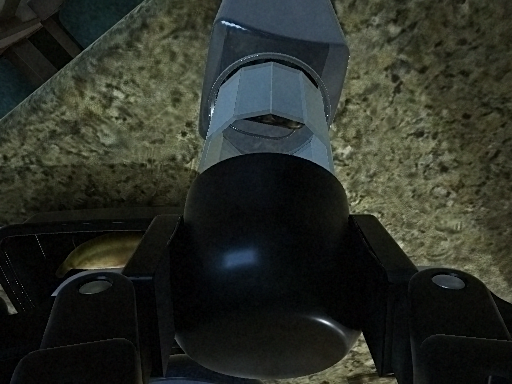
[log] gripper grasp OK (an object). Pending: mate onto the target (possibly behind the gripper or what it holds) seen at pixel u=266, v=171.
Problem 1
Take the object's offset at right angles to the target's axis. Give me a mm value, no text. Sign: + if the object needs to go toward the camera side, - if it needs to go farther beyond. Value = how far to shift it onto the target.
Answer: 7

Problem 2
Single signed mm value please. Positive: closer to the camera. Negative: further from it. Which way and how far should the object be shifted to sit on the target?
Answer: 7

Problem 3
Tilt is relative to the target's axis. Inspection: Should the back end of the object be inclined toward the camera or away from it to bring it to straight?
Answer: The back end should be inclined 12.3° toward the camera.

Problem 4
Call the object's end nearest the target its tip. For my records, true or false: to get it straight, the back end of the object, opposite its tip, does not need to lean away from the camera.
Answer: True
